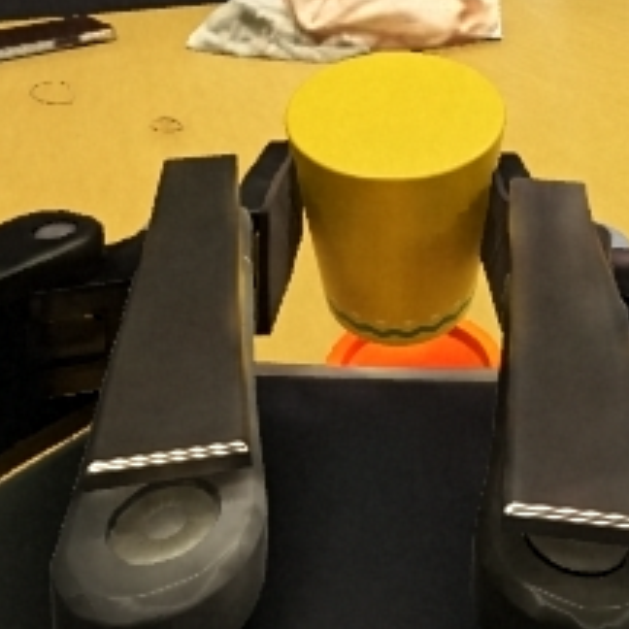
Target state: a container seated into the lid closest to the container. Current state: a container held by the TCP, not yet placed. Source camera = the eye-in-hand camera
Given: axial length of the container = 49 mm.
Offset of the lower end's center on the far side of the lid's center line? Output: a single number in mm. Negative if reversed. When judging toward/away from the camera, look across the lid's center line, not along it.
-13

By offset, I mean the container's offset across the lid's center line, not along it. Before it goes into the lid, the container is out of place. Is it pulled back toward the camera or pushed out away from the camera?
Pulled back

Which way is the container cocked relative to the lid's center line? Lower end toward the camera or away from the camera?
Away

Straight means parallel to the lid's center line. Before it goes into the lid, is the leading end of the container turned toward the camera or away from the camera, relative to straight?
away

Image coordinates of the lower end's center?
(400, 282)

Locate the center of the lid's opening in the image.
(415, 365)

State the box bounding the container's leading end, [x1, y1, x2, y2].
[324, 228, 476, 348]

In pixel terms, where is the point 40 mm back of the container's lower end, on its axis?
(396, 144)

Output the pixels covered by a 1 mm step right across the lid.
3.8

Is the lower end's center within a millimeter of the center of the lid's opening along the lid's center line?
No

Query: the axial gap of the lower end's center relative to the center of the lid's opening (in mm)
34 mm

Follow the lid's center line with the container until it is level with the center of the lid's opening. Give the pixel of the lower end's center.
(402, 403)

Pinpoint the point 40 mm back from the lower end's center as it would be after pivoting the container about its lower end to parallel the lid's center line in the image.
(397, 119)

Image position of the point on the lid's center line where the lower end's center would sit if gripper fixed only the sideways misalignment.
(414, 251)
